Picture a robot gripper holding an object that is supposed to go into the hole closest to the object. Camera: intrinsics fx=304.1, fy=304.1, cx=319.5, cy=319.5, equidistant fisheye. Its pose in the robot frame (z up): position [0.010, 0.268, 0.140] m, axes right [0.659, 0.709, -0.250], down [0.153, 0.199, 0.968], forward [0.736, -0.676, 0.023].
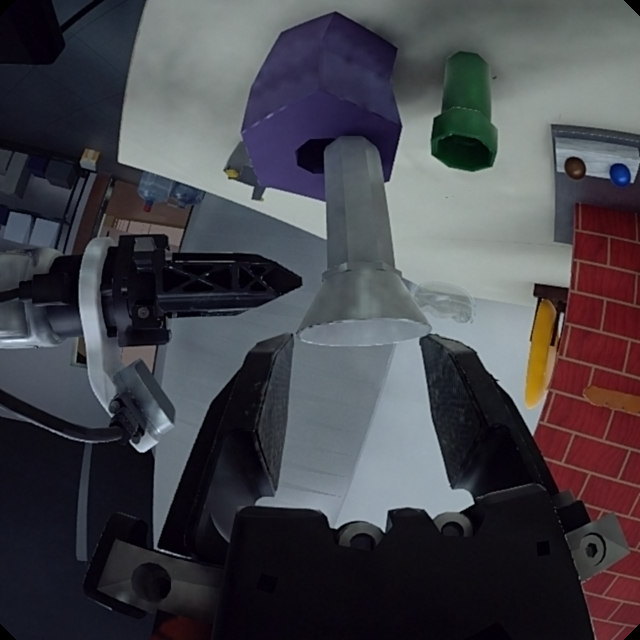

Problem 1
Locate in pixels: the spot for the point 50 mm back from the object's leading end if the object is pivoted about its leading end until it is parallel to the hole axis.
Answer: (358, 257)
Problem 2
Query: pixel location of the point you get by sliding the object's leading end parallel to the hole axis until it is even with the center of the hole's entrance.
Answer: (350, 151)
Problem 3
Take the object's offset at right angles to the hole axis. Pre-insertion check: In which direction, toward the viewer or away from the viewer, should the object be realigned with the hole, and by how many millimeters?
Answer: Away from the viewer, 2.8 mm
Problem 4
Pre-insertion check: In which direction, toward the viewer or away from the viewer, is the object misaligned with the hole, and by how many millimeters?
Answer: Toward the viewer, 2.8 mm
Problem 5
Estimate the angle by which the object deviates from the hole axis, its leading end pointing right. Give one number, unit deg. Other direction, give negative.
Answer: 0
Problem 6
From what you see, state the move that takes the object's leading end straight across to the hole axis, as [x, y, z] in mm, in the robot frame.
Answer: [-4.9, -10.6, 3.9]
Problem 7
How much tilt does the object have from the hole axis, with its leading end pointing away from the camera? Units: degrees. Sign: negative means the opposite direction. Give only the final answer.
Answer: +1
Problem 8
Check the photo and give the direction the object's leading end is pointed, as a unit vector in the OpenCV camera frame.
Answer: [-0.01, -0.97, 0.24]
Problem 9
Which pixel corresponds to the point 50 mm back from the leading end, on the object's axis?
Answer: (359, 255)
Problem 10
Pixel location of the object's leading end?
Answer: (350, 152)
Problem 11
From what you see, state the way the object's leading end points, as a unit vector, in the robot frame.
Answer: [0.02, -0.36, -0.93]
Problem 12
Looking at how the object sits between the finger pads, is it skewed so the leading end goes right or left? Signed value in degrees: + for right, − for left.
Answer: -1
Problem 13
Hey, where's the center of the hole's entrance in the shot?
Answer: (322, 157)
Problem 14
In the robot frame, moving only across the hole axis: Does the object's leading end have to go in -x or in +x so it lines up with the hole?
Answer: -x
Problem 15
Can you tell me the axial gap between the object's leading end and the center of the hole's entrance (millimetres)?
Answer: 0.6 mm
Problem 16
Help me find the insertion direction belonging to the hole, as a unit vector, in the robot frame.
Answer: [0.00, -0.34, -0.94]
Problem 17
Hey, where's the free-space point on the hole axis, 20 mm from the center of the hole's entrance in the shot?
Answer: (323, 192)
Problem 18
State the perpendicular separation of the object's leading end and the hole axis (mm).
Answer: 12.3 mm
